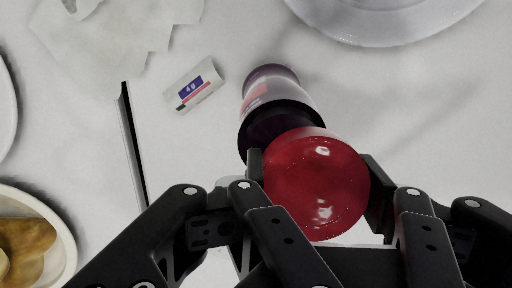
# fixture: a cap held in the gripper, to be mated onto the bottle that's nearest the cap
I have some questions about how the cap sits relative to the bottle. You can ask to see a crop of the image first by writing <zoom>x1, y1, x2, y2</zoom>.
<zoom>180, 50, 380, 250</zoom>
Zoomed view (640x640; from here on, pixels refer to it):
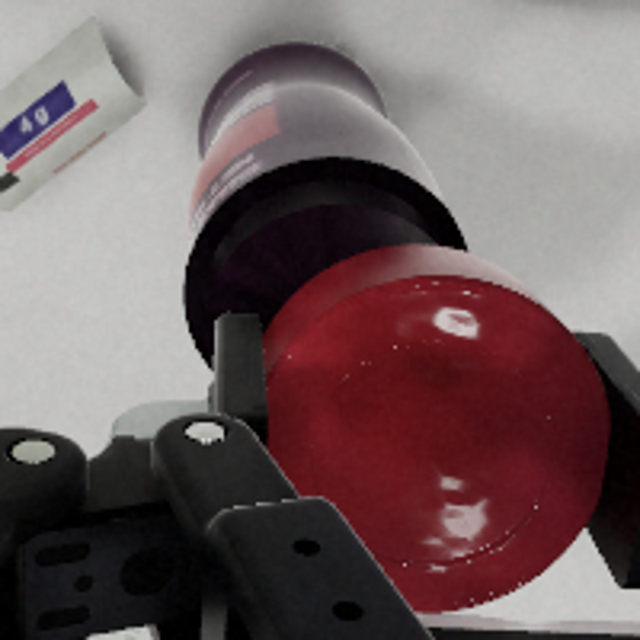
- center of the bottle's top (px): (334, 326)
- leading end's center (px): (408, 403)
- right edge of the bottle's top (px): (463, 292)
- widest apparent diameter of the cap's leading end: 327 px
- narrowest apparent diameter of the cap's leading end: 303 px
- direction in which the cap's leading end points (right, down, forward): [0.00, -0.25, 0.97]
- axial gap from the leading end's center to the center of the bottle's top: 14 mm
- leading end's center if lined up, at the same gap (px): (344, 368)
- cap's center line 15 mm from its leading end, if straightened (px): (426, 458)
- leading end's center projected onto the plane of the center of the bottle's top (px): (394, 358)
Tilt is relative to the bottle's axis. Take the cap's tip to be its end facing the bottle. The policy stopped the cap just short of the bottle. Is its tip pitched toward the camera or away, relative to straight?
Its tip is pitched away from the camera.
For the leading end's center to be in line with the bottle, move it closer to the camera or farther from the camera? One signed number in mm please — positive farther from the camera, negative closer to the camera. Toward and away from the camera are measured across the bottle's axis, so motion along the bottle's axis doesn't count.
-9
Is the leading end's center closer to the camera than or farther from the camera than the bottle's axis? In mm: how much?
9 mm farther
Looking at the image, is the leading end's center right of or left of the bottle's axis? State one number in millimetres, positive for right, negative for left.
8
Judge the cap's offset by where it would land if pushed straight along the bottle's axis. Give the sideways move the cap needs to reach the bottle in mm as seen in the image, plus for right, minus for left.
-8 mm
